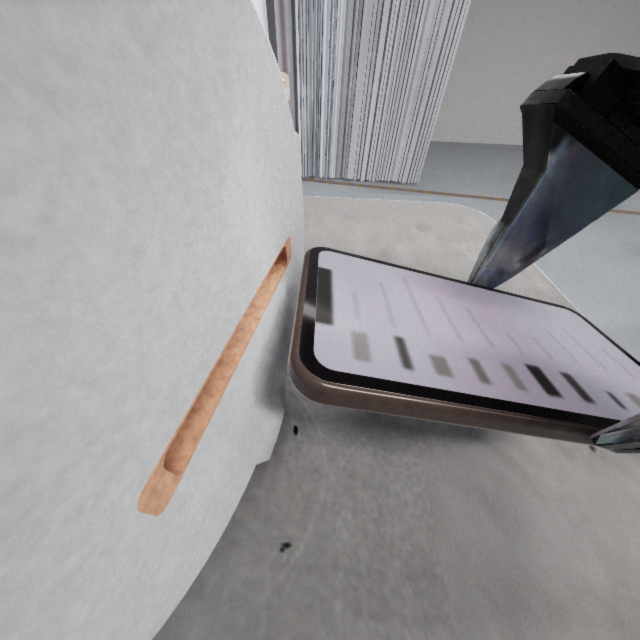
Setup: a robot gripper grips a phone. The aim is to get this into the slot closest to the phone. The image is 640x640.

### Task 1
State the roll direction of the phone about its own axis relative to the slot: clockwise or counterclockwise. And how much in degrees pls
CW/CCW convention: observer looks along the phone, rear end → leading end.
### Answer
clockwise, 7°
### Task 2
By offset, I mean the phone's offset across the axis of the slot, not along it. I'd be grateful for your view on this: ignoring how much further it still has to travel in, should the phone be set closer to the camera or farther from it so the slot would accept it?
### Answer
closer
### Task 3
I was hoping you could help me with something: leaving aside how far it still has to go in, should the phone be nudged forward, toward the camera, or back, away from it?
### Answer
forward
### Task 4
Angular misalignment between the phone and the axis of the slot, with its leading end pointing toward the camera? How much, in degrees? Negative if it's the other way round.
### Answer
15
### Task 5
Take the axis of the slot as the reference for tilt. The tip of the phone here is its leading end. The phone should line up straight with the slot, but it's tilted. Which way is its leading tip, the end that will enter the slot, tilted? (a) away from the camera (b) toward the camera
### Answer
b
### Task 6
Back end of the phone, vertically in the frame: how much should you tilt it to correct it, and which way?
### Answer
2°, up
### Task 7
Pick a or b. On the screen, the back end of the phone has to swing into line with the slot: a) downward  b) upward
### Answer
b
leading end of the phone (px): [298, 297]
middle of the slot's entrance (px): [249, 324]
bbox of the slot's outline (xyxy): [164, 249, 286, 475]
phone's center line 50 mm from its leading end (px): [421, 323]
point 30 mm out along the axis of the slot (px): [345, 340]
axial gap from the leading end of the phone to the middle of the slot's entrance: 1.0 cm
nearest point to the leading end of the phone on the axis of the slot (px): [280, 329]
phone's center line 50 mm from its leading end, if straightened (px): [438, 319]
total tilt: 15°
